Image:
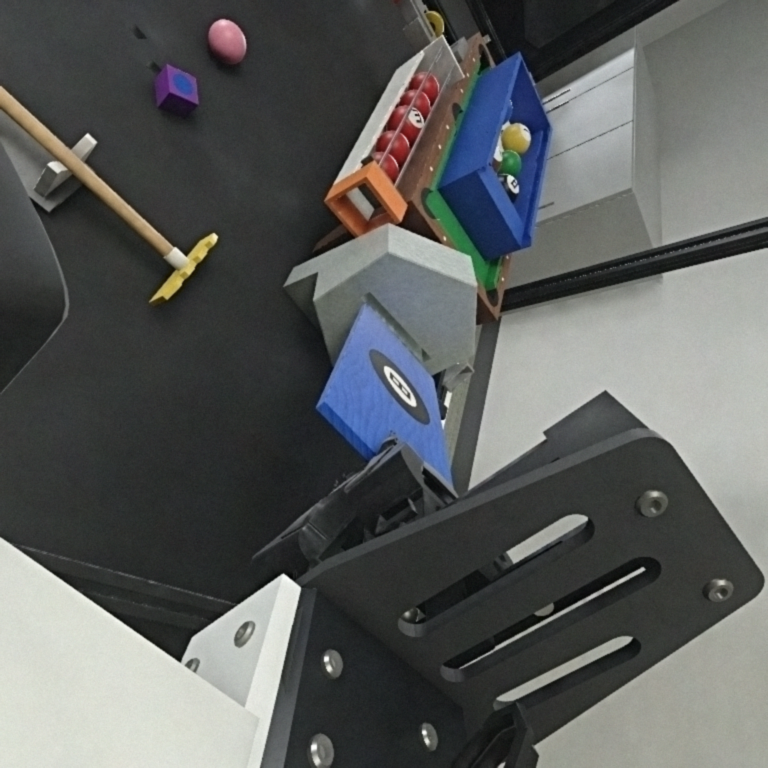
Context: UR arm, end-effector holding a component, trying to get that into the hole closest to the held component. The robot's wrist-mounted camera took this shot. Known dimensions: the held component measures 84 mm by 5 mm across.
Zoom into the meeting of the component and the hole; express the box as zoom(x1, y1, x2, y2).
zoom(210, 270, 600, 660)
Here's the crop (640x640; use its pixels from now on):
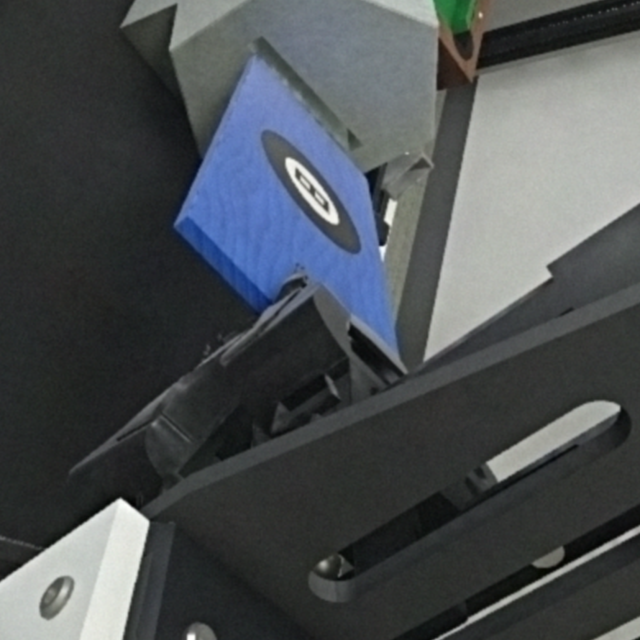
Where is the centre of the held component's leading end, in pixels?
[309, 121]
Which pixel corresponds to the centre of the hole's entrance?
[308, 98]
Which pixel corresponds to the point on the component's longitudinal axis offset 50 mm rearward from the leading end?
[308, 153]
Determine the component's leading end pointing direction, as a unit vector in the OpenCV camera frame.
[0.04, -0.36, 0.93]
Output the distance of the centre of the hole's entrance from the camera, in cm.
36.7 cm
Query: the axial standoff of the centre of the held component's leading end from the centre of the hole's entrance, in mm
16.6 mm
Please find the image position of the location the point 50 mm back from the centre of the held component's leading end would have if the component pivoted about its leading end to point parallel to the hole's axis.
[311, 198]
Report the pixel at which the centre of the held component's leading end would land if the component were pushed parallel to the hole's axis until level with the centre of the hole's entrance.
[309, 98]
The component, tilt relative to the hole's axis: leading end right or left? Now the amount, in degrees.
right, 1°
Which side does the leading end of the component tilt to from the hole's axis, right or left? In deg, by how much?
right, 1°
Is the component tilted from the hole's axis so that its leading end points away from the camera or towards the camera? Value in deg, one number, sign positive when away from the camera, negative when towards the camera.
27
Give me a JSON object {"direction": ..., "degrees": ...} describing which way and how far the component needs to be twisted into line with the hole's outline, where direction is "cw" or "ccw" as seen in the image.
{"direction": "cw", "degrees": 5}
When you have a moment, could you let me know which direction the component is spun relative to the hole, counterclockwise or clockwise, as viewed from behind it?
Counterclockwise
